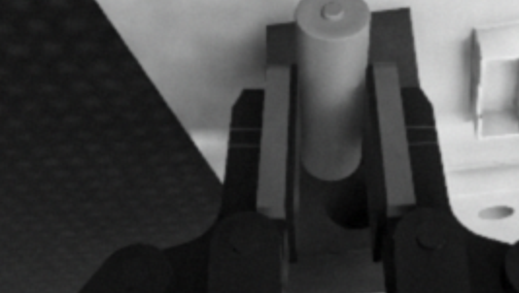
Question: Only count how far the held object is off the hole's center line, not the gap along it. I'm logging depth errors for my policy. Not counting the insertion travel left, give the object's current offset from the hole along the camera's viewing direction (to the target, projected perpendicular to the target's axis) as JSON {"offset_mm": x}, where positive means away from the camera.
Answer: {"offset_mm": 8.0}
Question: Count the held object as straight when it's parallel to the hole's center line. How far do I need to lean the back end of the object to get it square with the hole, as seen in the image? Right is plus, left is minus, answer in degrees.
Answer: -11.4°
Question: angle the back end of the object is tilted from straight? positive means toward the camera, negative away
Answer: -5.3°
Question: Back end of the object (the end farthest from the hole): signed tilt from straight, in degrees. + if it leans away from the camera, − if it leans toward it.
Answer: 5.3°
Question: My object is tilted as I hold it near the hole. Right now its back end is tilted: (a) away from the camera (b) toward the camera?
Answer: a
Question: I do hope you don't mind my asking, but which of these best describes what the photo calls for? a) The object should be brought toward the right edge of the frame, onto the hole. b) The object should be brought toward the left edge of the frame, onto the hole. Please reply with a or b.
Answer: a
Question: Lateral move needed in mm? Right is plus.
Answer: 2.9 mm
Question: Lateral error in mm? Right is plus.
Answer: -2.9 mm
